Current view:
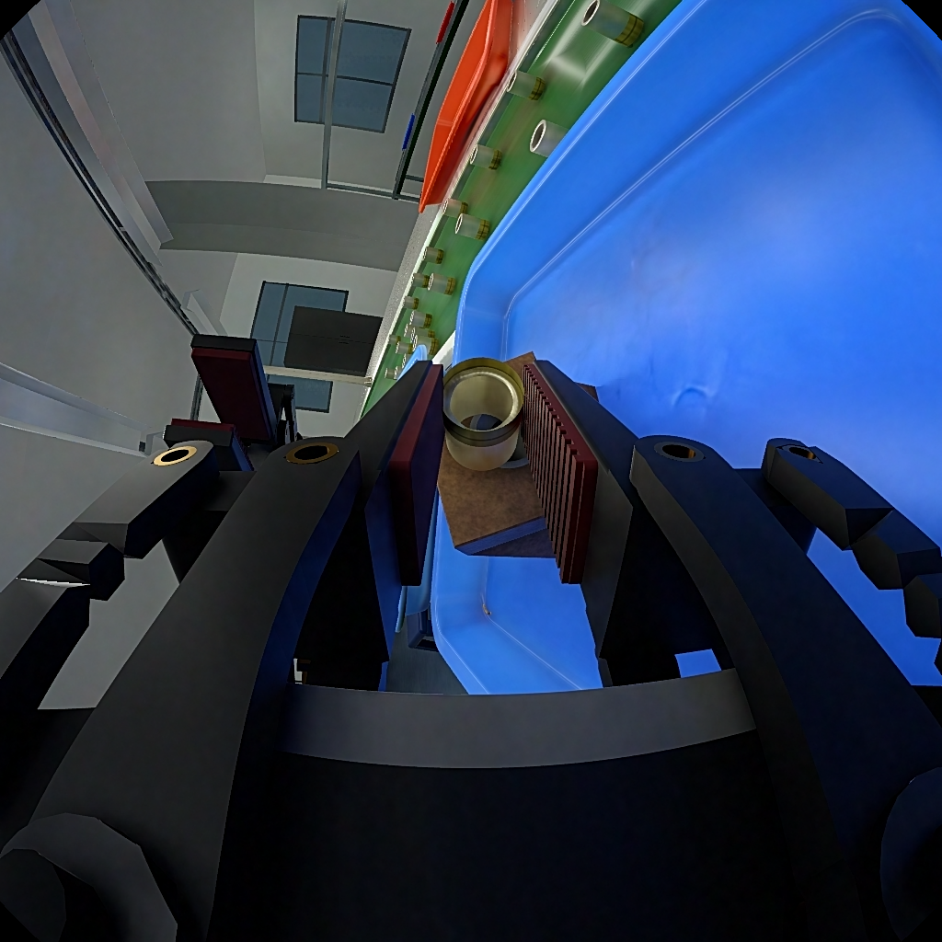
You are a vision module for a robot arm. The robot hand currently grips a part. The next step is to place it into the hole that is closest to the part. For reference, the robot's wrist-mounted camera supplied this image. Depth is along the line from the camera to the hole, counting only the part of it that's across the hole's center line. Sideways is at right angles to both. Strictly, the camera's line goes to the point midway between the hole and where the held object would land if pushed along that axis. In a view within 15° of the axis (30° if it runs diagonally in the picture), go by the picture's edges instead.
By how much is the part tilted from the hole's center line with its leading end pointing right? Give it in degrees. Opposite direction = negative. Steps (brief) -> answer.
Leading end at (481, 437)
30 mm back along its center line: (481, 392)
If it were straight, that would be at (456, 395)
The difference has a component of 24.0 px right
At about 3.73 px/mm, that's 24.0 / 3.73 = 6.4 mm
Its back end leans asin(6.4 / 30) = 12° that way, so its leading end points left
Final answer: -12

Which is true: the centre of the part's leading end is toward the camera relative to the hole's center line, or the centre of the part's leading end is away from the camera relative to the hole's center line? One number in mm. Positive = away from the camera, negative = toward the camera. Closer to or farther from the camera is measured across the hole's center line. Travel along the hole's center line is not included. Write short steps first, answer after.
Leading end at (481, 437), hole at (510, 428)
Gap along the axis ≈ 6.5 mm
Pushed straight in, it lands at (486, 445)
Its miss has a component of 4.2 px toward the camera
Scale that way ≈ 2.63 px/mm
Offset = 4.2 / 2.63 = 1.6 mm
Final answer: -1.6

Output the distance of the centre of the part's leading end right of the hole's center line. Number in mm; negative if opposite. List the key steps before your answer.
Leading end at (481, 437), hole at (510, 428)
Gap along the axis ≈ 6.5 mm
Pushed straight in, it lands at (486, 445)
Its miss has a component of 29.2 px left
Scale that way ≈ 2.91 px/mm
Offset = 29.2 / 2.91 = 10.0 mm
Final answer: -10.0
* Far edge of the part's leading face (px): (468, 409)
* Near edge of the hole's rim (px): (525, 457)
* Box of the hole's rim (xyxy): [476, 397, 544, 461]
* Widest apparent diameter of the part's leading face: 71 px
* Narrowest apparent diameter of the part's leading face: 64 px
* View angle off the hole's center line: 26 deg
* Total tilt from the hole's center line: 13 deg
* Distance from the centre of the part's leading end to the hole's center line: 10.1 mm
